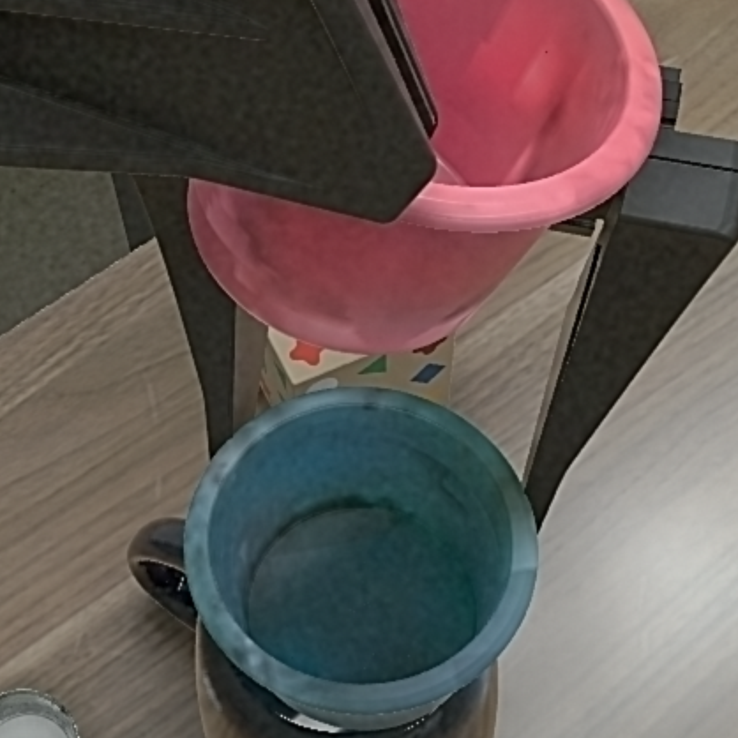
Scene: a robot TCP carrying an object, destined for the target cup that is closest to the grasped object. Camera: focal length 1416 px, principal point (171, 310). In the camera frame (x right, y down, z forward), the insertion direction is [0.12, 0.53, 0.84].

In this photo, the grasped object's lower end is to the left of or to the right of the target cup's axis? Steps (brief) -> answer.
Lower end at (341, 227), target cup at (357, 536)
Gap along the axis ≈ 91.7 mm
Pushed straight in, it lands at (348, 465)
Its miss has a component of 7.4 px to the left
Scale that way ≈ 4.6 px/mm
Offset = 7.4 / 4.6 = 1.6 mm
Final answer: Left

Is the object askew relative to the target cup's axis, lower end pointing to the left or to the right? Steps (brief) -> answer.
Lower end at (341, 227)
30 mm back along its center line: (393, 103)
If it were straight, that would be at (337, 111)
The difference has a component of 56.4 px to the right
At about 6.7 px/mm, that's 56.4 / 6.7 = 8.4 mm
Its top leans asin(8.4 / 30) = 16° that way, so its lower end points to the left
Final answer: Left

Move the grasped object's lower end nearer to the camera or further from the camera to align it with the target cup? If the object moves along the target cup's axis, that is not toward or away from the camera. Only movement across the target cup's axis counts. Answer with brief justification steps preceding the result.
Lower end at (341, 227), target cup at (357, 536)
Gap along the axis ≈ 91.7 mm
Pushed straight in, it lands at (348, 465)
Its miss has a component of 70.4 px further from the camera
Scale that way ≈ 4.19 px/mm
Offset = 70.4 / 4.19 = 16.8 mm
Final answer: Nearer

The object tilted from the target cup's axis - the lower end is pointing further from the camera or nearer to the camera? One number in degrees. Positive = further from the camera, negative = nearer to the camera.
-4

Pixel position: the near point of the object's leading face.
(347, 357)

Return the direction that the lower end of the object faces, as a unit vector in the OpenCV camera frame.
[-0.17, 0.58, 0.80]
